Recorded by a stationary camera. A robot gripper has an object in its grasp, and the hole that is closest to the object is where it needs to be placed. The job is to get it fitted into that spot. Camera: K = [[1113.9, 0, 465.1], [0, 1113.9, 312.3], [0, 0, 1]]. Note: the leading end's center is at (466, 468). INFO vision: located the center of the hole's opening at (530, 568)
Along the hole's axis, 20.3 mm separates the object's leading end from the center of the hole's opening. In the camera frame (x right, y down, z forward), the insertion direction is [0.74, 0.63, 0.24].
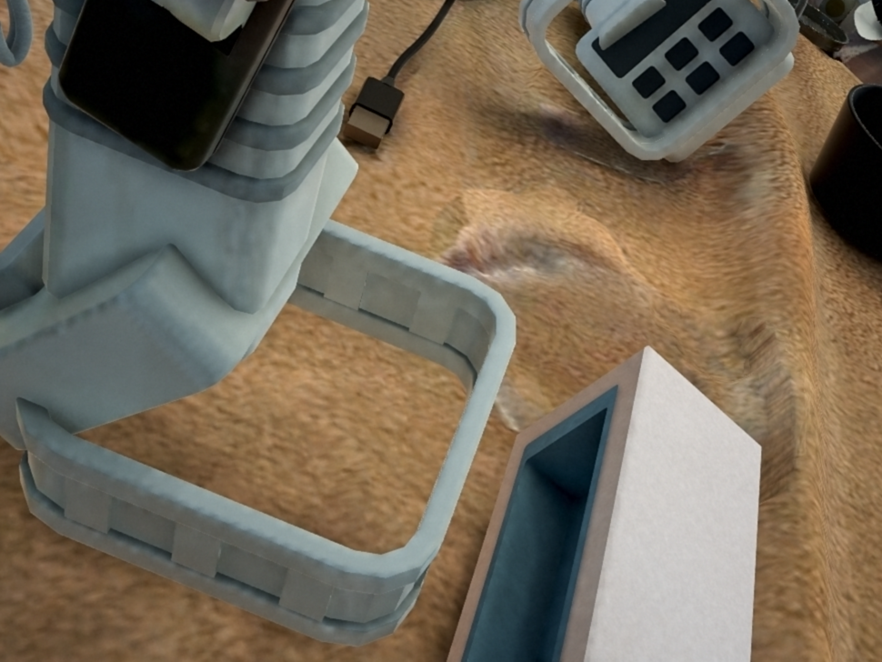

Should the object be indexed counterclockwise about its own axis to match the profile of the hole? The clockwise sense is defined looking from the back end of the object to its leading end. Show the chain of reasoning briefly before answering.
Across its leading end, its midline runs from (417, 601) to (506, 361)
Matched to the hole, that would run from (422, 591) to (502, 370)
So it's rolled about 6° clockwise
So: yes

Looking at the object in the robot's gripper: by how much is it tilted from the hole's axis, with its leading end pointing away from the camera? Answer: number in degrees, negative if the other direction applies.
-18

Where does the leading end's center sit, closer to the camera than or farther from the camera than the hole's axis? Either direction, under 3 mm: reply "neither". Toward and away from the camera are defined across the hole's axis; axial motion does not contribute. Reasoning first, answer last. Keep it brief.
Leading end at (466, 468), hole at (530, 568)
Gap along the axis ≈ 20.3 mm
Pushed straight in, it lands at (542, 531)
Its miss has a component of 13.3 px farther from the camera
Scale that way ≈ 2.18 px/mm
Offset = 13.3 / 2.18 = 6.1 mm
So: farther

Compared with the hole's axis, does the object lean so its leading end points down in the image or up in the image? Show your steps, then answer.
Leading end at (466, 468)
50 mm back along its center line: (225, 371)
If it were straight, that would be at (263, 303)
The difference has a component of 77.9 px down in the image
At about 5.41 px/mm, that's 77.9 / 5.41 = 14.4 mm
Its back end leans asin(14.4 / 50) = 17° that way, so its leading end points up in the image
So: up
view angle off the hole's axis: 65 deg
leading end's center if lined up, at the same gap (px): (451, 505)
